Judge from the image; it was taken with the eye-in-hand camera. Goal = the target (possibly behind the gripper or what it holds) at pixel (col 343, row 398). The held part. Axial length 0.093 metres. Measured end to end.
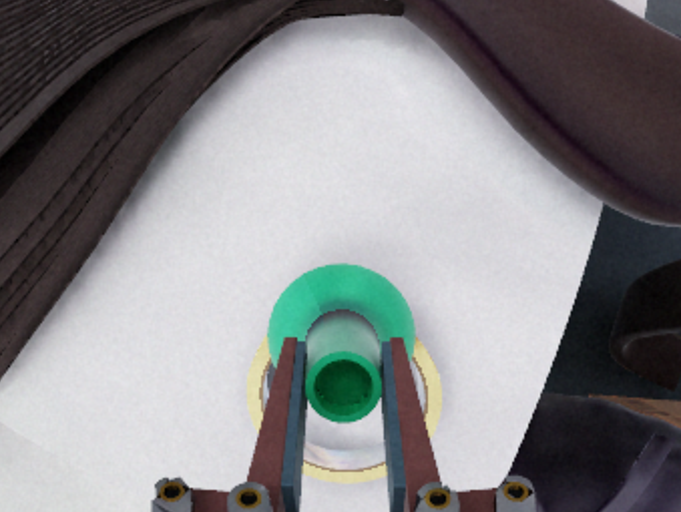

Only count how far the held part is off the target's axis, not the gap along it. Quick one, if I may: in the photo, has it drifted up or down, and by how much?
Up, 32.2 mm

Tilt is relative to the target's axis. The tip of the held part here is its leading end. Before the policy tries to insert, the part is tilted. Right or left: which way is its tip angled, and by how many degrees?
Left, 4 degrees

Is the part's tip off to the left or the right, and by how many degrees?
The left, 4°
